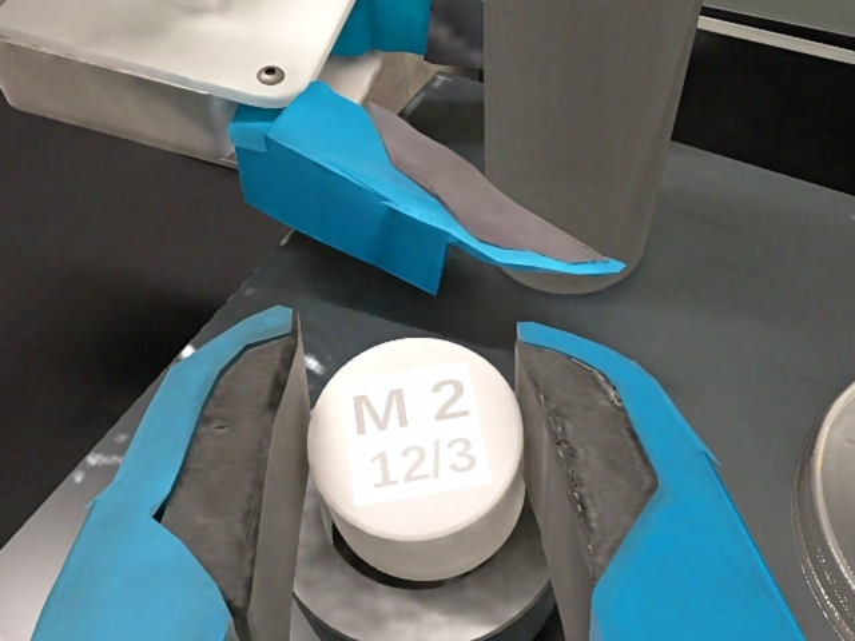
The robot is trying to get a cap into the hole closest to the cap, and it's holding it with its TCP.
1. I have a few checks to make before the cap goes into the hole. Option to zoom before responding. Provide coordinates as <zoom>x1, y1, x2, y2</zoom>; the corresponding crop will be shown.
<zoom>260, 291, 610, 641</zoom>
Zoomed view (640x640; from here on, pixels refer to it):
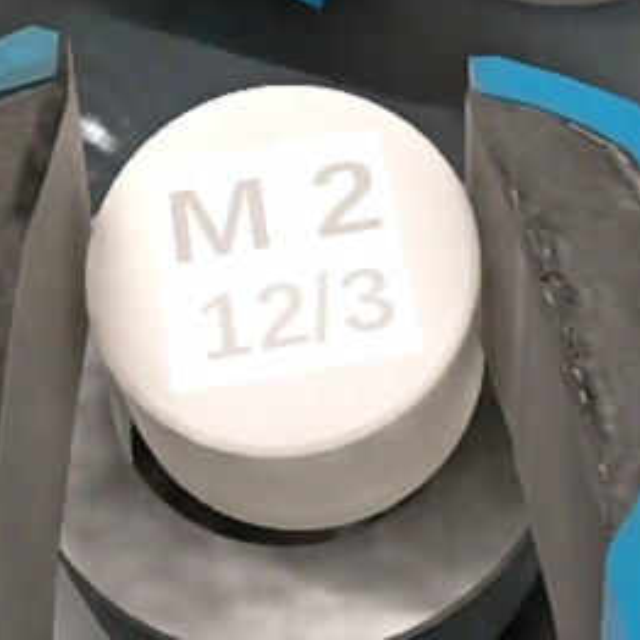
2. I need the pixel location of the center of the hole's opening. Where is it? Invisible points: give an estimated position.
(288, 365)
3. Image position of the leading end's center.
(303, 344)
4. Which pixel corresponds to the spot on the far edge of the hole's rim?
(265, 212)
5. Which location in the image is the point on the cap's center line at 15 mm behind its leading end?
(291, 298)
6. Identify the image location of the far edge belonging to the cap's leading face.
(276, 183)
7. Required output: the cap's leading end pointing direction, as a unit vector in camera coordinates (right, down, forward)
[0.08, 0.50, 0.86]
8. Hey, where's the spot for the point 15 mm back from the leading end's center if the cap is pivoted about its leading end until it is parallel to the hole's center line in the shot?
(294, 282)
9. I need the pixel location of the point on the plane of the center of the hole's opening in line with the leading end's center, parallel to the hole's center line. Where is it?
(308, 380)
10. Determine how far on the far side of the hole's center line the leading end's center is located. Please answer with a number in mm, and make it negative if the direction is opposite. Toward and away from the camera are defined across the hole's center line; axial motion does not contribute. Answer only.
-2
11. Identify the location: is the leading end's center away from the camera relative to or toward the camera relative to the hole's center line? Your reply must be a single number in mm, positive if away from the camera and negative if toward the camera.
-2
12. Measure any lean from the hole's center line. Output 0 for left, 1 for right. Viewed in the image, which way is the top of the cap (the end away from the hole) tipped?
0
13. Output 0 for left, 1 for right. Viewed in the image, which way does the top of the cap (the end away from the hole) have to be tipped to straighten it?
1
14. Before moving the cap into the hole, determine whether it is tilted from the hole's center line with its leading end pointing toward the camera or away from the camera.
Away
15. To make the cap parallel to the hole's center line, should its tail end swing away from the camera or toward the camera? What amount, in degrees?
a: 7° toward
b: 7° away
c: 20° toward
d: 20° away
b
